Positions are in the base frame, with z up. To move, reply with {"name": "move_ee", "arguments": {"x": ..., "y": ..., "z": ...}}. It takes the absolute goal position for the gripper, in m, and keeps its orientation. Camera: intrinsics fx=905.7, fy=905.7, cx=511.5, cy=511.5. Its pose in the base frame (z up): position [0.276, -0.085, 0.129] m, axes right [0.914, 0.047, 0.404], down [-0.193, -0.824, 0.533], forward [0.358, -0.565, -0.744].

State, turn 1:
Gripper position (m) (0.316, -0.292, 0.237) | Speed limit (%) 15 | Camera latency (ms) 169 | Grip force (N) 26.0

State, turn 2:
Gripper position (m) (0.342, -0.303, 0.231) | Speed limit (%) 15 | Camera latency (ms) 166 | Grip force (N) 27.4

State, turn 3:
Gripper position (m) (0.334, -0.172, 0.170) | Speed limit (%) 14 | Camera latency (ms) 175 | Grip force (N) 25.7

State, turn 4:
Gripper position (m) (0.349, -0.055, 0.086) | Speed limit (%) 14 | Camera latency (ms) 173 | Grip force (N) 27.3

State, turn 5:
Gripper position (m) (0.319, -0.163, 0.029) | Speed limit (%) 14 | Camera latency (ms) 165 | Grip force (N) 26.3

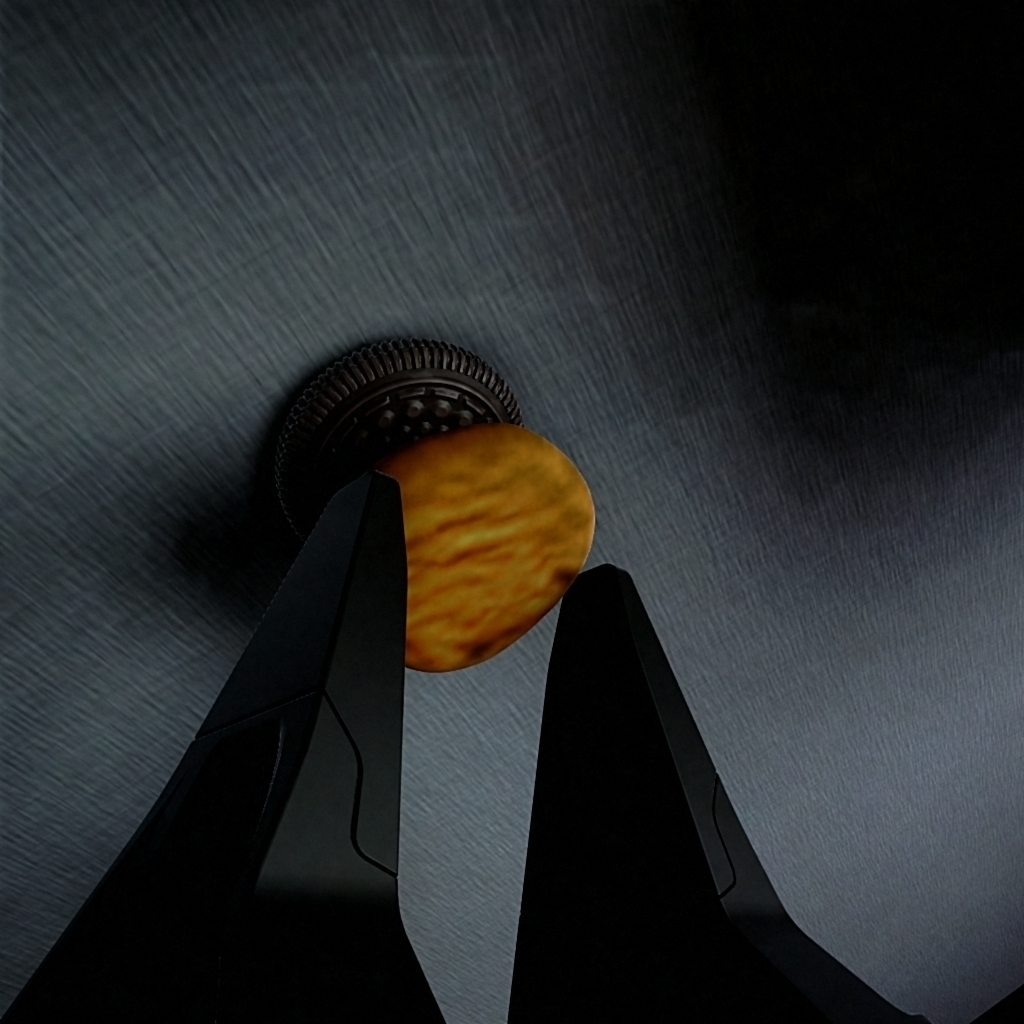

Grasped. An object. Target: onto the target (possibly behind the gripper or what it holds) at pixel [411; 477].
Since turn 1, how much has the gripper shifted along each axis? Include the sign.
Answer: (0.003, 0.129, -0.208)

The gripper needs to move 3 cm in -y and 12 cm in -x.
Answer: {"name": "move_ee", "arguments": {"x": 0.199, "y": -0.193, "z": 0.029}}

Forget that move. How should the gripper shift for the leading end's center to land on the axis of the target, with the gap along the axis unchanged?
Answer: {"name": "move_ee", "arguments": {"x": 0.317, "y": -0.161, "z": 0.029}}
